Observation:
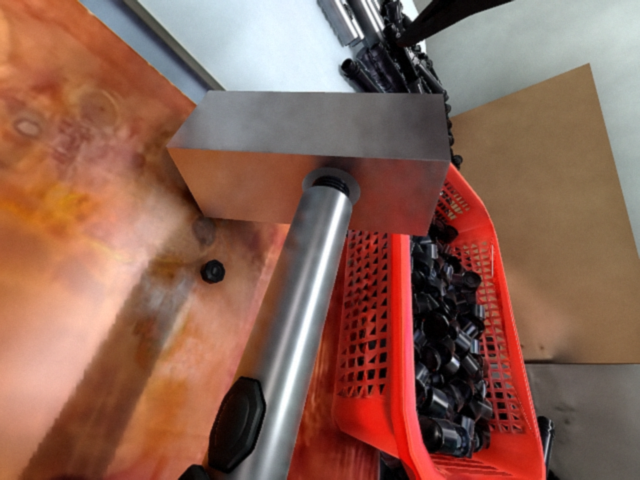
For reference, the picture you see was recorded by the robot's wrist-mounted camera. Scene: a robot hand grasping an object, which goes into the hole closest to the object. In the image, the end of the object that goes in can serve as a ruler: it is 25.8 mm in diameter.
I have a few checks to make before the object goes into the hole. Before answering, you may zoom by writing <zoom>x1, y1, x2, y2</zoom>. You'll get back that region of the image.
<zoom>190, 120, 450, 380</zoom>
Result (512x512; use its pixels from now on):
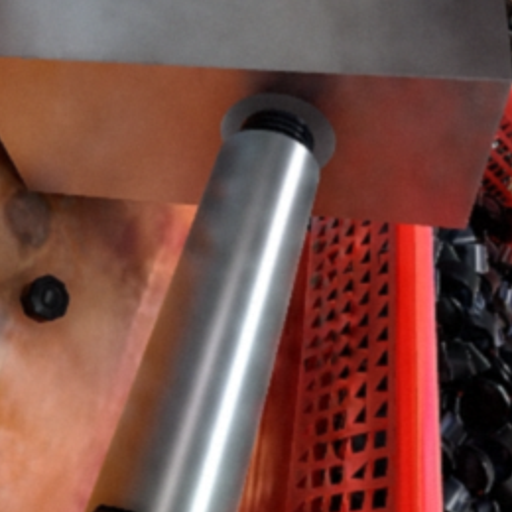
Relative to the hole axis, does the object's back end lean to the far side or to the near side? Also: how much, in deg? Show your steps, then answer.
Leading end at (278, 133)
50 mm back along its center line: (226, 301)
If it were straight, that would be at (242, 297)
The difference has a component of 8.0 px to the far side
At about 2.36 px/mm, that's 8.0 / 2.36 = 3.4 mm
Its back end leans asin(3.4 / 50) = 4° that way, so its leading end points to the near side
Answer: Far side, 4°
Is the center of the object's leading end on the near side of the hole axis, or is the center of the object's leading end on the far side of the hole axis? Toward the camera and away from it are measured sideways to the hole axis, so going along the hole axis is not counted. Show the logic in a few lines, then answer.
Leading end at (278, 133), hole at (277, 139)
Gap along the axis ≈ 3.0 mm
Pushed straight in, it lands at (280, 125)
Its miss has a component of 14.2 px to the near side
Scale that way ≈ 2.77 px/mm
Offset = 14.2 / 2.77 = 5.1 mm
Answer: Near side
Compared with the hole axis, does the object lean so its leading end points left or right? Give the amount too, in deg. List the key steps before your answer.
Leading end at (278, 133)
50 mm back along its center line: (226, 301)
If it were straight, that would be at (242, 297)
The difference has a component of 14.6 px left
At about 4.72 px/mm, that's 14.6 / 4.72 = 3.1 mm
Its back end leans asin(3.1 / 50) = 4° that way, so its leading end points right
Answer: Right, 4°
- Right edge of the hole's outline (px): (334, 151)
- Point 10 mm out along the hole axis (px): (271, 166)
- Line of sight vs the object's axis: 48°
